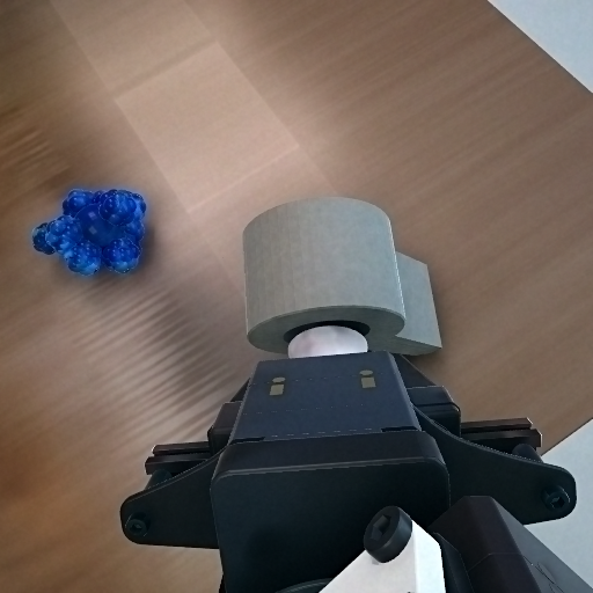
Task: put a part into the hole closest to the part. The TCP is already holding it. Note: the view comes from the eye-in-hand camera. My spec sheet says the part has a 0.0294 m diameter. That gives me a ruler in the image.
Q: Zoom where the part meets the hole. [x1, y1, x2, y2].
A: [250, 260, 430, 440]
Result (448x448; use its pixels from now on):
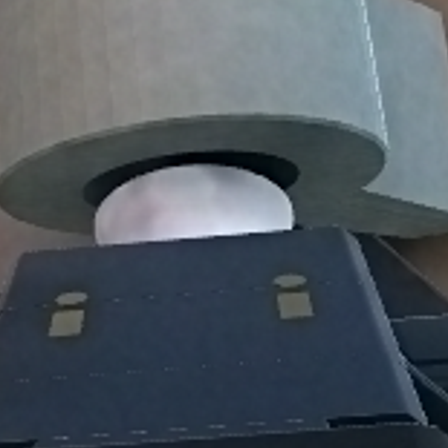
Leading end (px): [193, 219]
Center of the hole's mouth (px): [190, 185]
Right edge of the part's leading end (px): [292, 211]
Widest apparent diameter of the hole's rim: 219 px
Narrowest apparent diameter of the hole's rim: 62 px
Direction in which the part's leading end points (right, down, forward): [-0.03, -0.79, 0.62]
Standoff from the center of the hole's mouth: 5 mm
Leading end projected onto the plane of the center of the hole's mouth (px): [190, 190]
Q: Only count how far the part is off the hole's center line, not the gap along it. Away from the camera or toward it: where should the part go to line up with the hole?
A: Toward it
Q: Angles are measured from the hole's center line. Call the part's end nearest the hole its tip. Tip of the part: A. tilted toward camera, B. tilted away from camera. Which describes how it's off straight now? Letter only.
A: B
